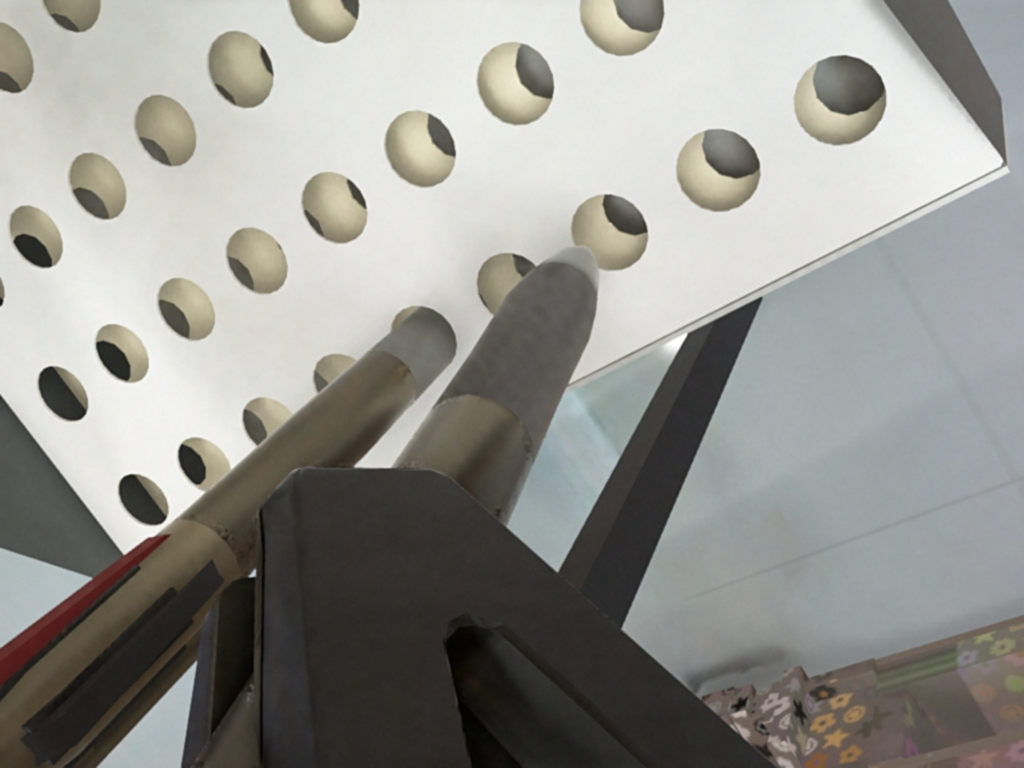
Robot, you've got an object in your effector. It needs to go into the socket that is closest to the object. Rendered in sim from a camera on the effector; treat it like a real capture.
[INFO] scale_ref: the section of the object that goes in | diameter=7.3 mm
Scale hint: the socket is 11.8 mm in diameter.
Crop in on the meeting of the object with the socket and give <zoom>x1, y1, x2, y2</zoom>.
<zoom>370, 80, 730, 440</zoom>
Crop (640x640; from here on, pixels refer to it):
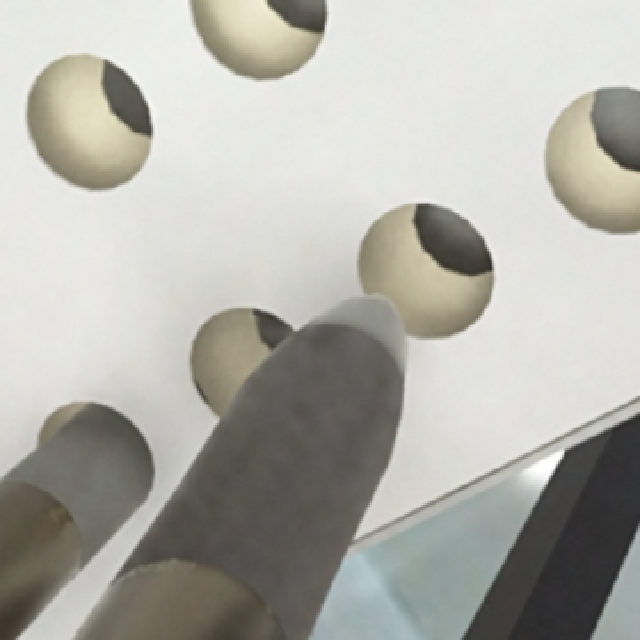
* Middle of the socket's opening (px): (425, 272)
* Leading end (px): (378, 309)
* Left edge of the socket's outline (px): (355, 264)
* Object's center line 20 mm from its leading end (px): (317, 420)
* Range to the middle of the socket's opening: 17.6 cm
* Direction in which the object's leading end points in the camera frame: [0.25, -0.45, 0.86]
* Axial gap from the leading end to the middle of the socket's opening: 22.5 mm
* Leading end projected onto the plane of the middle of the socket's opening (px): (456, 221)

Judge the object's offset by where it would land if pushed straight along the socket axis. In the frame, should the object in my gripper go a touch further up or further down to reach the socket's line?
down

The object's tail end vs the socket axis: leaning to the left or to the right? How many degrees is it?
5.1° right

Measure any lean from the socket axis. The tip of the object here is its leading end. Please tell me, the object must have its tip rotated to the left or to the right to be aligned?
To the right.

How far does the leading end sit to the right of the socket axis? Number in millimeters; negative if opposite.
2.5

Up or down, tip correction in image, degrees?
Down 1.7°

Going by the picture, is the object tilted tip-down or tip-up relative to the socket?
tip-up
